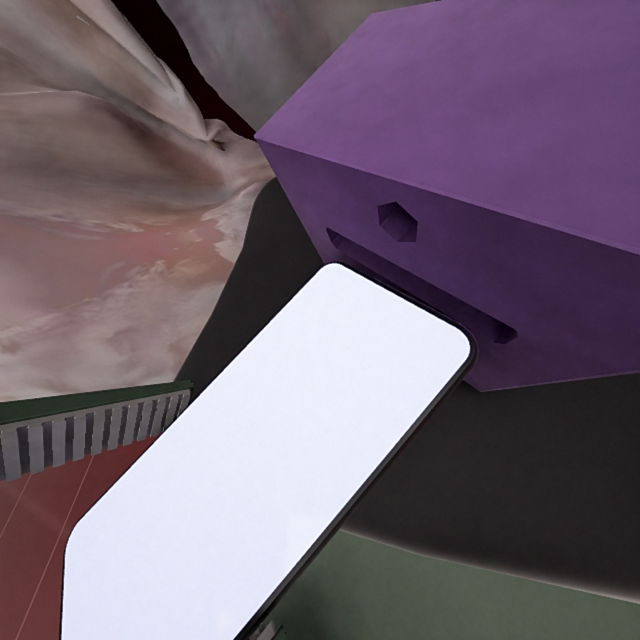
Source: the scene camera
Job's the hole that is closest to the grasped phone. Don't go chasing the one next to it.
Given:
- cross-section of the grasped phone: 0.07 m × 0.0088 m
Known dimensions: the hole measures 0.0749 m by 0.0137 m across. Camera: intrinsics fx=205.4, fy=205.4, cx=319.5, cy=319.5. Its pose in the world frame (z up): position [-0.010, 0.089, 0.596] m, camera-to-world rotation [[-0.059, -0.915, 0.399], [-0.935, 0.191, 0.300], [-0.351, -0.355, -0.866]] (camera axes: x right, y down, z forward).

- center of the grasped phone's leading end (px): (393, 291)
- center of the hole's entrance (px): (397, 276)
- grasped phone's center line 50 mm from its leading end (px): (307, 387)
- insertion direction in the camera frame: [0.68, -0.73, 0.03]
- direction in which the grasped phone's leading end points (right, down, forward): [0.68, -0.73, 0.08]
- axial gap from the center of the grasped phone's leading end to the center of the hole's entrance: 2.8 mm
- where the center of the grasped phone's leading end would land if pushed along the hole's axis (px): (398, 286)
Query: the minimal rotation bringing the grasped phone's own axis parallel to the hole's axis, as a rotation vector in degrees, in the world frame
[-2, -2, -1]
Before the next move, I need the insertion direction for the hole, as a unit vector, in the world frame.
[0.64, -0.77, 0.00]
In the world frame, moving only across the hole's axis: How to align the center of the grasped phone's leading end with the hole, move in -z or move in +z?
+z
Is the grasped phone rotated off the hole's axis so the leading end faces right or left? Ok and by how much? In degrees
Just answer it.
0°
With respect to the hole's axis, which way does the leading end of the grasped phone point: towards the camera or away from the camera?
away
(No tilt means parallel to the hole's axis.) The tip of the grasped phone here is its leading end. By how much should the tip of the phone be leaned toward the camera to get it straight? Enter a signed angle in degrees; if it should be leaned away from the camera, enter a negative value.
3°
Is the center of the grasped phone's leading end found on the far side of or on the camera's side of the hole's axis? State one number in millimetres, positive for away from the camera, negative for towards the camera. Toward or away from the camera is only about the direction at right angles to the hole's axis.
+6.7
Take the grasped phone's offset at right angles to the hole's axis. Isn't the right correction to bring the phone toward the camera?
Yes
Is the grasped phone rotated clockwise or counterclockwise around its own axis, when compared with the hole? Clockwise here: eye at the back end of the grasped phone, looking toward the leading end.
counterclockwise
